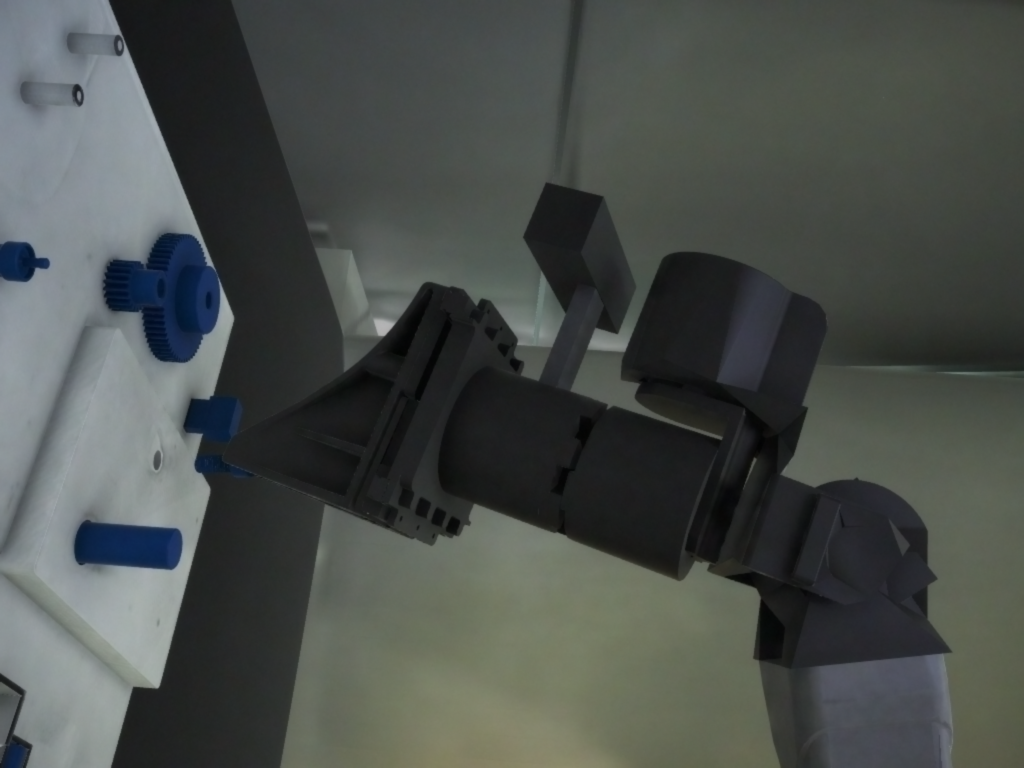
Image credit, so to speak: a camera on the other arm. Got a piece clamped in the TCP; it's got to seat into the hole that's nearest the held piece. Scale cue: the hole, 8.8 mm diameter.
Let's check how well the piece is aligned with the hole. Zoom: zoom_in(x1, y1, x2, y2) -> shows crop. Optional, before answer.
zoom_in(120, 400, 260, 540)
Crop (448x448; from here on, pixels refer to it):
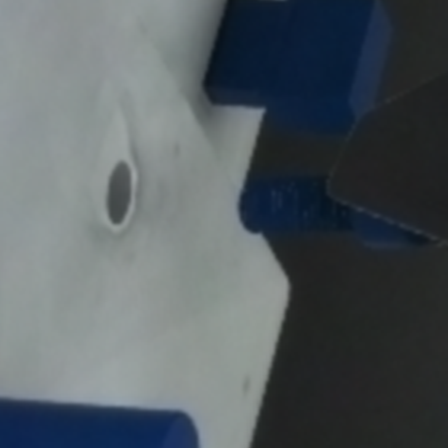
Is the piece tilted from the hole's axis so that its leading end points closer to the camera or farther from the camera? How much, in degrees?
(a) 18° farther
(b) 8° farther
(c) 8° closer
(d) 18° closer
a
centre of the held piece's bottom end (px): (255, 205)
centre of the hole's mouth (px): (120, 192)
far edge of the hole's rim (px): (132, 193)
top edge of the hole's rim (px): (123, 161)
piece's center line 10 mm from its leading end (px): (314, 203)
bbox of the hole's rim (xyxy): [107, 161, 132, 224]
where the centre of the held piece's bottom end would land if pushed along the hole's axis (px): (125, 195)
